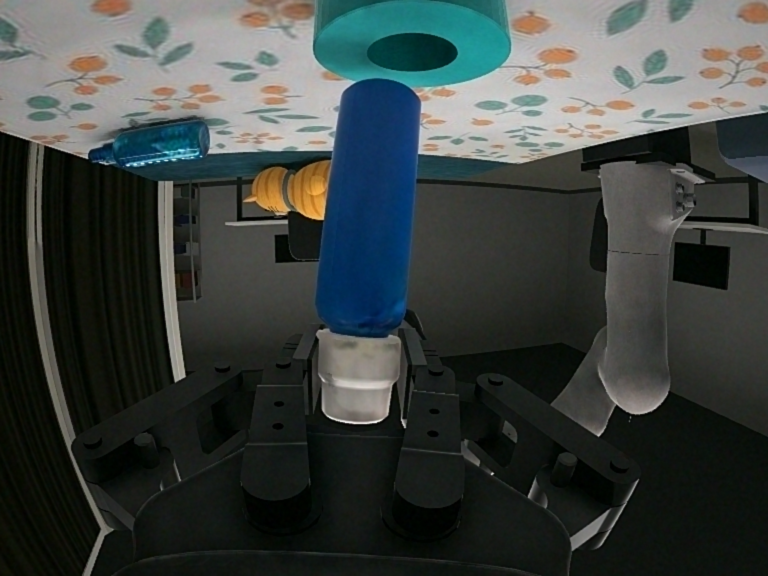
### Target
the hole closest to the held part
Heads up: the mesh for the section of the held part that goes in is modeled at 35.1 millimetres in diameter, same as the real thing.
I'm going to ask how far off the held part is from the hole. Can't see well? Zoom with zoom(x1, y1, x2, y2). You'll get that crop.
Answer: zoom(150, 0, 610, 460)
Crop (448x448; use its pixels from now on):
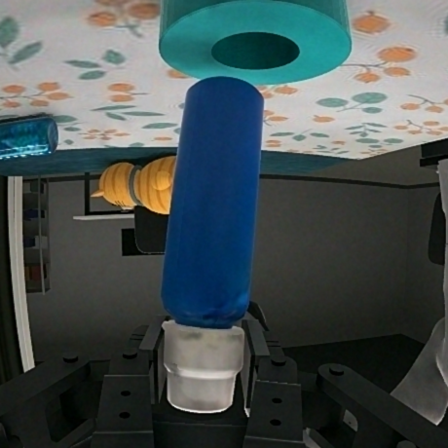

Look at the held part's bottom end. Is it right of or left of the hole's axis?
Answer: Left

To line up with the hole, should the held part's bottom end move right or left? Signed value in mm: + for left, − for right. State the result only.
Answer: -13.9

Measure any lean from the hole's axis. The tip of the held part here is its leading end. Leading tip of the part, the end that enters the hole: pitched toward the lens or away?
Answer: Away

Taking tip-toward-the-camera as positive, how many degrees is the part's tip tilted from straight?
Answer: -11 degrees

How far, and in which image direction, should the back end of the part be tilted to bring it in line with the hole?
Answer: 5° to the right

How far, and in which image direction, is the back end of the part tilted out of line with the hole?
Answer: 5° to the left

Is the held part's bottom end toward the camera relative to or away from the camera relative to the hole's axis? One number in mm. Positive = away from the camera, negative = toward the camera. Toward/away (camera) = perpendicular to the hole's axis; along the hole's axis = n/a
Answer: -0.9
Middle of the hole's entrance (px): [255, 52]
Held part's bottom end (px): [225, 94]
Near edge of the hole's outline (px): [256, 31]
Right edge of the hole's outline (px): [299, 53]
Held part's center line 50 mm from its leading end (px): [214, 199]
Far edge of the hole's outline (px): [254, 69]
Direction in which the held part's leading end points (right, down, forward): [0.09, -1.00, 0.03]
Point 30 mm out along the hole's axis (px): [257, 111]
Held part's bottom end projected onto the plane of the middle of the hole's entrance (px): [225, 52]
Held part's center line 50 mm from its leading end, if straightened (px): [226, 203]
